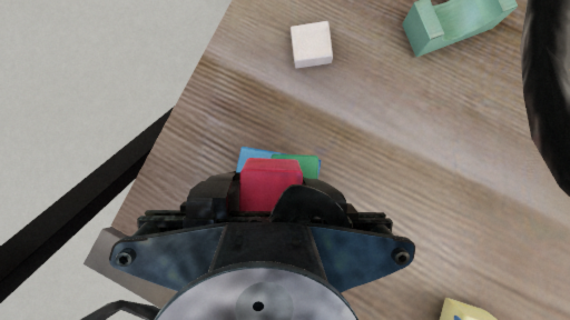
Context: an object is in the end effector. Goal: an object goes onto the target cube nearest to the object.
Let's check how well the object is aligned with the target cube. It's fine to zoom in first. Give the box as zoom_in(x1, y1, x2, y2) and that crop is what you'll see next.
zoom_in(180, 90, 350, 260)
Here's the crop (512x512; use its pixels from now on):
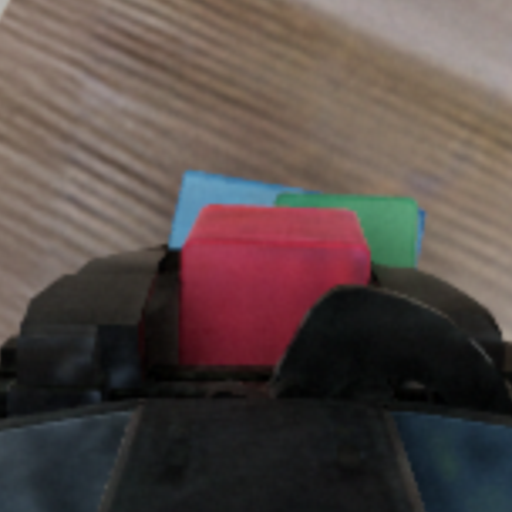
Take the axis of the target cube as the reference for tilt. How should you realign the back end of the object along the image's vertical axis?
Tilt it up
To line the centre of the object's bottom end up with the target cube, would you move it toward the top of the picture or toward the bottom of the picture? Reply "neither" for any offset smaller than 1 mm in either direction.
Up
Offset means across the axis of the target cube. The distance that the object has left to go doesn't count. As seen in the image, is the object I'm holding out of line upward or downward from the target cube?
downward
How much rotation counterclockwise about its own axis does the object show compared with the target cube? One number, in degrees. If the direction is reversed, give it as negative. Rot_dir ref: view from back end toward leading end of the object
-2
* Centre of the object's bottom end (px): [274, 282]
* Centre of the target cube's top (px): [342, 266]
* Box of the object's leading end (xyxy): [193, 199, 357, 361]
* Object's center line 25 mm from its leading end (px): [273, 324]
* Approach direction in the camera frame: [0.11, 0.07, 0.99]
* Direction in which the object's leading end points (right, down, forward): [-0.05, -0.19, 0.98]
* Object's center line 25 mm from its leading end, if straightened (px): [250, 284]
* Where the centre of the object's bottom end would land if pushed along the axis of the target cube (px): [280, 281]
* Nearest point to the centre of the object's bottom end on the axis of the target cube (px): [338, 266]
